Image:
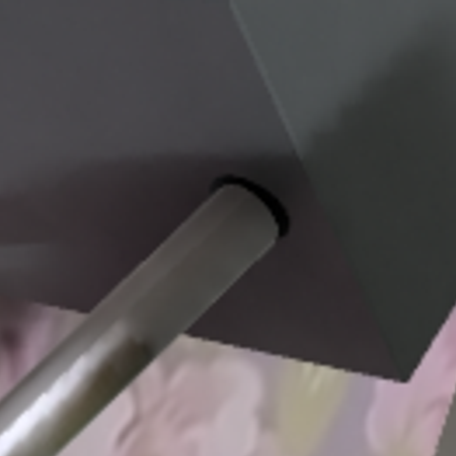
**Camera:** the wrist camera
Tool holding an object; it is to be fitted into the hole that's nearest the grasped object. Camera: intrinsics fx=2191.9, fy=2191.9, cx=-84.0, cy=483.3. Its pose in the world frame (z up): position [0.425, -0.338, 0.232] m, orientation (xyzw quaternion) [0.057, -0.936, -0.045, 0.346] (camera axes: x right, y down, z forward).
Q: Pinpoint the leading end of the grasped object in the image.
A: (248,214)
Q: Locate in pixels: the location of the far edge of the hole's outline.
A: (236,226)
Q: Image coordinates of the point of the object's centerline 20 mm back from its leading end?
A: (122,336)
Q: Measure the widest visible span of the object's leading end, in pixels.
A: 76
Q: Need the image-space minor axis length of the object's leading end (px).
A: 38
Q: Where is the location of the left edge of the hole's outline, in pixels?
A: (211,181)
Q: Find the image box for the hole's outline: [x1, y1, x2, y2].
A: [209, 174, 290, 239]
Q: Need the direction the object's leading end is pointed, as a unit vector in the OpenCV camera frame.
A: [0.69, -0.66, 0.32]
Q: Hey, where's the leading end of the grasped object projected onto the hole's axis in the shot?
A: (240,220)
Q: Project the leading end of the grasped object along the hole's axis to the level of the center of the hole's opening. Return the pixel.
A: (257,200)
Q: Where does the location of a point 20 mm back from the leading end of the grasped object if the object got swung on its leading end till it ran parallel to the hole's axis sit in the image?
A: (151,359)
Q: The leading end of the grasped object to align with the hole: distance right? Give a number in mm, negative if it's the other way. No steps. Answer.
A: -0.3
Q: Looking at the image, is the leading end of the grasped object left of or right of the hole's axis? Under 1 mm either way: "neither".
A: neither
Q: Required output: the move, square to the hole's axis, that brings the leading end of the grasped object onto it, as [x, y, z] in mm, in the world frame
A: [-0.9, 0.6, -1.7]
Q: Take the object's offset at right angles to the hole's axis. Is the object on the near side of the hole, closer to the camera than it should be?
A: Yes
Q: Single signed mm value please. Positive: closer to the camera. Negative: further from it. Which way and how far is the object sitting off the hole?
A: 2.0
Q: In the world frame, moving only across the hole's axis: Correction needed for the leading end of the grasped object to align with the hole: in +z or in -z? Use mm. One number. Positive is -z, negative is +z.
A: +1.7
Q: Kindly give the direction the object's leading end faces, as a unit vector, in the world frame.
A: [-0.67, -0.73, 0.12]
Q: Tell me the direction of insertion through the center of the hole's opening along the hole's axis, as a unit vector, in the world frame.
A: [-0.57, -0.82, 0.00]
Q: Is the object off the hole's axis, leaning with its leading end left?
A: No
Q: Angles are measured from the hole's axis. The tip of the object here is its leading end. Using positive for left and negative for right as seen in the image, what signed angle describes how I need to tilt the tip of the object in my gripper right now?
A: 11°
